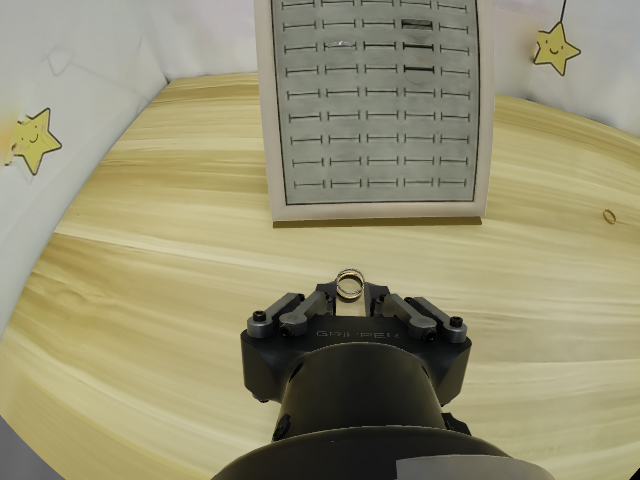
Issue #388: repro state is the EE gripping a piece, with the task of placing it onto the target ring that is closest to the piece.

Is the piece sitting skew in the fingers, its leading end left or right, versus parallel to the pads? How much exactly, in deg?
Hard to tell from this view: probably between 12° left and 59° right. A closer look or another angle would help.

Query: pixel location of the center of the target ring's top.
(350,284)

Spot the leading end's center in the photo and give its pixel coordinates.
(350,281)

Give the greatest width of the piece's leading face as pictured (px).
28

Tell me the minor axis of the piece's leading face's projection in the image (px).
25

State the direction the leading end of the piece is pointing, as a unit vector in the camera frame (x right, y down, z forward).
[0.03, 0.56, 0.83]

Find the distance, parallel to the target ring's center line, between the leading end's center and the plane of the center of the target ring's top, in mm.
5 mm
